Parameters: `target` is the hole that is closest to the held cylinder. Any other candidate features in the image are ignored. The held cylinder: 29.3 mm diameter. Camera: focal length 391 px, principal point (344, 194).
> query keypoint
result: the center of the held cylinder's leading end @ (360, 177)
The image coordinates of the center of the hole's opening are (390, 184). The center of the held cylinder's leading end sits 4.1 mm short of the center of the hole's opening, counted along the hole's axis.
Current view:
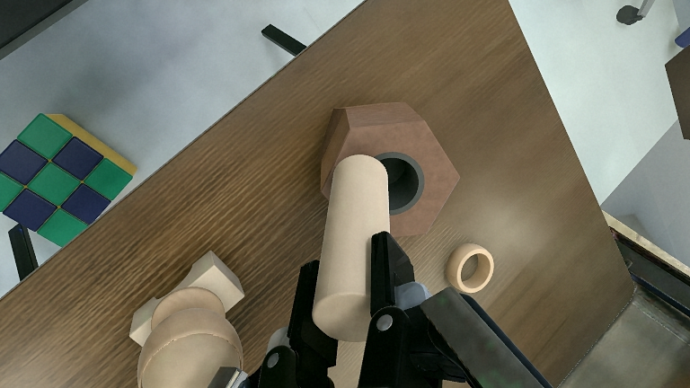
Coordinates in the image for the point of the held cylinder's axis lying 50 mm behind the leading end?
(356, 241)
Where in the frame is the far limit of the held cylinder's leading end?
(368, 197)
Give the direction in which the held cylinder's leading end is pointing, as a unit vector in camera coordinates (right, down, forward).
[0.06, -0.60, 0.79]
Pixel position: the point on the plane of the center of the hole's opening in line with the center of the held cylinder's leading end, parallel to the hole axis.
(359, 174)
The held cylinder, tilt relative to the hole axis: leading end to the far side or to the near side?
Near side
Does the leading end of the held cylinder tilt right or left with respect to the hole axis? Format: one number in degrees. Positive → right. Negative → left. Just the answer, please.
10
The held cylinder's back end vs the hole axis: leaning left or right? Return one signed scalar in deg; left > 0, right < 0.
10
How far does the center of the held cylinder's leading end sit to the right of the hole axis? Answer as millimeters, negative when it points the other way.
-14
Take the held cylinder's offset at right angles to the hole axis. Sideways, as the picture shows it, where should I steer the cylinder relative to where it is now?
Further right
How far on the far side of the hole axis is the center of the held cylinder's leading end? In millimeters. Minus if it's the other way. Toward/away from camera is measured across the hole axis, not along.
-12
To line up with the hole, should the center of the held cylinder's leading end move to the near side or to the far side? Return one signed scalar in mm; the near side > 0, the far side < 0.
-12
